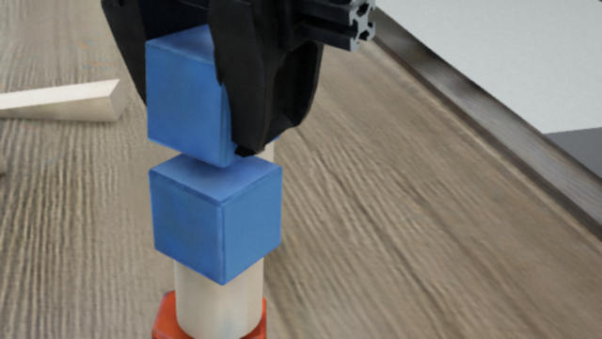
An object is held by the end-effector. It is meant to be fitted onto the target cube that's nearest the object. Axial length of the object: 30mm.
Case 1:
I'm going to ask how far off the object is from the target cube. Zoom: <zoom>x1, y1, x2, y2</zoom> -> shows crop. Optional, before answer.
<zoom>100, 30, 350, 280</zoom>
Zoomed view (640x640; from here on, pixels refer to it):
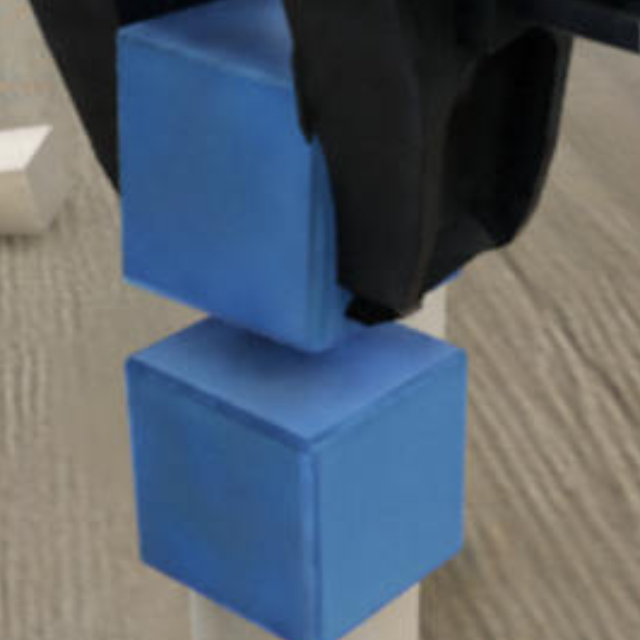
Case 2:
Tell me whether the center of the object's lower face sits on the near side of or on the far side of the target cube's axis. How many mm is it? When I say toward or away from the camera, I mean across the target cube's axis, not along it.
Far side, 7.9 mm
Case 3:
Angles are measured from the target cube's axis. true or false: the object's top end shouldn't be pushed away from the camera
true
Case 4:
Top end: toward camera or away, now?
away
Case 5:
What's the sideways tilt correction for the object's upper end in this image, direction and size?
Left, 3°
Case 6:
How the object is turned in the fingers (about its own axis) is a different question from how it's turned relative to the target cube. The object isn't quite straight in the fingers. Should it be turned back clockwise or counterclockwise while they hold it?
It should be turned back clockwise, 6 degrees.
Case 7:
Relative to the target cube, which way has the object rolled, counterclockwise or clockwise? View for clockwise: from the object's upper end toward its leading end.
Counterclockwise
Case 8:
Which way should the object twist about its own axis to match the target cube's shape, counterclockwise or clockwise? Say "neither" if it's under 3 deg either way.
Clockwise
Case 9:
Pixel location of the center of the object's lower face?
(295, 280)
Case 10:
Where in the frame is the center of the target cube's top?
(297, 353)
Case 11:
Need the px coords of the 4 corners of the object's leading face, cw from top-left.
(116, 283), (277, 212), (465, 276), (316, 359)
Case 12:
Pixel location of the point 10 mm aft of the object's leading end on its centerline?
(297, 200)
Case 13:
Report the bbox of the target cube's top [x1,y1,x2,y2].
[116, 273, 473, 448]
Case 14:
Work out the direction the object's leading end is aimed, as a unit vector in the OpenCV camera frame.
[-0.08, 0.89, 0.45]
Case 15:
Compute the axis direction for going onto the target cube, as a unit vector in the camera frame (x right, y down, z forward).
[-0.04, 0.87, 0.49]
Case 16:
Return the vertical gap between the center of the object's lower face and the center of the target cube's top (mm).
5.4 mm
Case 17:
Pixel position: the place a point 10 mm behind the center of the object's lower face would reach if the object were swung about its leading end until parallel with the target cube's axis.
(293, 202)
